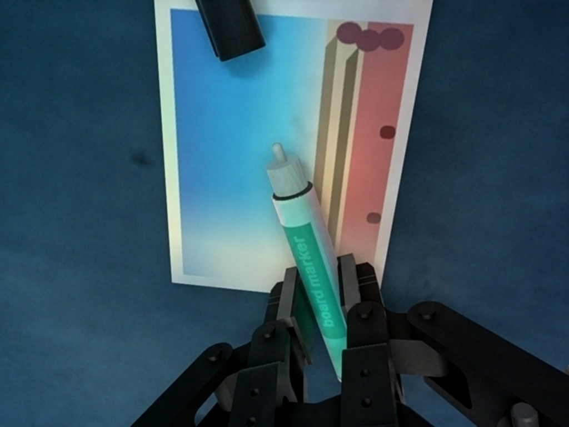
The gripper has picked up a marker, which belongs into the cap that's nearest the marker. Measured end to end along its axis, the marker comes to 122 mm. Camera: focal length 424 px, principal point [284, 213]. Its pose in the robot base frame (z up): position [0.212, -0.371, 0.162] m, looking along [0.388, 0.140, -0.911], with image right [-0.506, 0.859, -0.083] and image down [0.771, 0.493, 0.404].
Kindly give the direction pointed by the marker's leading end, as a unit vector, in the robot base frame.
[-0.66, -0.75, 0.05]
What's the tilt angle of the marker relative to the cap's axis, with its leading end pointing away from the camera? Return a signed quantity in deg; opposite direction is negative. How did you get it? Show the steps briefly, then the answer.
Leading end at [275, 142]
50 mm back along its center line: [315, 259]
If it were straight, that would be at [317, 262]
The difference has a component of 3.0 px away from the camera
At about 1.22 px/mm, that's 3.0 / 1.22 = 2.5 mm
Its rear end leans asin(2.5 / 50) = 3° that way, so its leading end points towards the camera
Answer: -3
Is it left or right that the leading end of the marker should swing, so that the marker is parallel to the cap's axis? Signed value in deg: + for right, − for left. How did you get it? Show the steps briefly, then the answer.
Leading end at [275, 142]
50 mm back along its center line: [315, 259]
If it were straight, that would be at [317, 262]
The difference has a component of 0.6 px left
At about 2.54 px/mm, that's 0.6 / 2.54 = 0.2 mm
Its rear end leans asin(0.2 / 50) = 0° that way
Answer: 0
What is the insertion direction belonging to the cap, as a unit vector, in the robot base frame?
[-0.65, -0.76, 0.00]
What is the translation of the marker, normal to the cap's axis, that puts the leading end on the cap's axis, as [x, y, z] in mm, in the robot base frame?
[1.2, -1.0, -6.3]
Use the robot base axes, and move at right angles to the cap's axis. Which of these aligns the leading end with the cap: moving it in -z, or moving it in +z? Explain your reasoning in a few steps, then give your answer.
Move right ≈ -0.4 mm, along [-0.74, 0.64, -0.18]
Move away from the camera ≈ 6.4 mm, along [0.14, -0.12, -0.98]
z: -0.4 × -0.18 + 6.4 × -0.98 = -6.2 mm
Answer: -z
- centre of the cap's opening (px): [243, 54]
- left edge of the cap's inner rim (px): [224, 61]
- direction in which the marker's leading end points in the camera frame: [-0.31, -0.86, -0.41]
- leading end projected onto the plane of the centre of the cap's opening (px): [244, 54]
